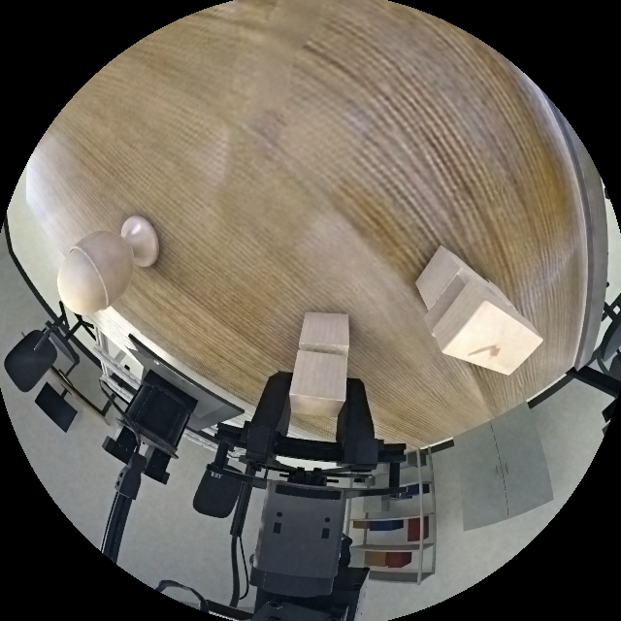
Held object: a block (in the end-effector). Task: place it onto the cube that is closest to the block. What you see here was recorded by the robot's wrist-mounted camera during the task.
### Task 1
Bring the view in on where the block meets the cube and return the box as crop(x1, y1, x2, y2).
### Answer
crop(260, 330, 370, 440)
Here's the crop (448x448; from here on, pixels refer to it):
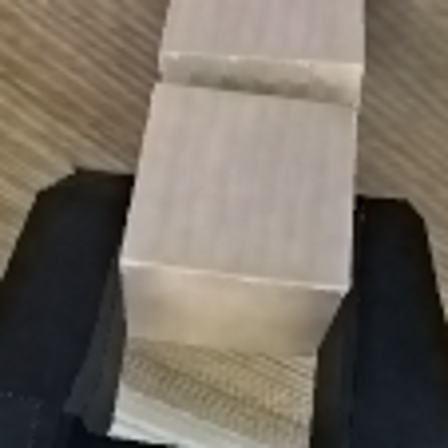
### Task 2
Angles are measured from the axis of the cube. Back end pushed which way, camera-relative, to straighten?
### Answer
Toward the camera.
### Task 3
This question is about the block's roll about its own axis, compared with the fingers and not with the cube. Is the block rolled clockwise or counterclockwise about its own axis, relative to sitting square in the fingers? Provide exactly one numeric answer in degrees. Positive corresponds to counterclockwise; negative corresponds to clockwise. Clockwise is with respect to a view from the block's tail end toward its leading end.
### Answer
-1
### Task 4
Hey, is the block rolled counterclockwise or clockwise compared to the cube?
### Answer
clockwise
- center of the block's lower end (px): [247, 142]
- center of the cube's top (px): [259, 125]
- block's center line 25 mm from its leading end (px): [229, 290]
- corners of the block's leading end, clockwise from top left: [155, 77], [356, 102], [324, 195], [153, 174]
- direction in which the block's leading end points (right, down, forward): [0.12, -0.70, 0.71]
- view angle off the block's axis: 59°
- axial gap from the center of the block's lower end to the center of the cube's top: 2 mm
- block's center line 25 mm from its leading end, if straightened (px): [230, 282]
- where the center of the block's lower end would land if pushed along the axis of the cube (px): [248, 133]
